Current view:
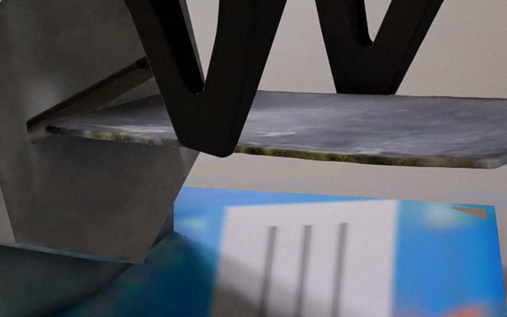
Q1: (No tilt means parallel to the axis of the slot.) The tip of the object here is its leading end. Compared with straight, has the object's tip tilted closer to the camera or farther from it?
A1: Farther from the camera.
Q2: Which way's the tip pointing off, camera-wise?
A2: Away from the camera.
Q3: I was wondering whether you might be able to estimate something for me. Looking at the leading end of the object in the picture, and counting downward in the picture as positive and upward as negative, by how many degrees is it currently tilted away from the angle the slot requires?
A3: -2.3°
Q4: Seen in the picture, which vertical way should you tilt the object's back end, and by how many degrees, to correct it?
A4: Up, 2.3°
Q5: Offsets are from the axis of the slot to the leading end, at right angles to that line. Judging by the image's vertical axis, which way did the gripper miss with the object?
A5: Down
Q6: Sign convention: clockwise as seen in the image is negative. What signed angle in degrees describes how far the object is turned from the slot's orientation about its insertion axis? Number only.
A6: -9.5
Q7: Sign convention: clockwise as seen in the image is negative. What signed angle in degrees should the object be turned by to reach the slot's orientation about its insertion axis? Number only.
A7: 9.5
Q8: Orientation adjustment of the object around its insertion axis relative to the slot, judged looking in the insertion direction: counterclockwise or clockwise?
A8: counterclockwise
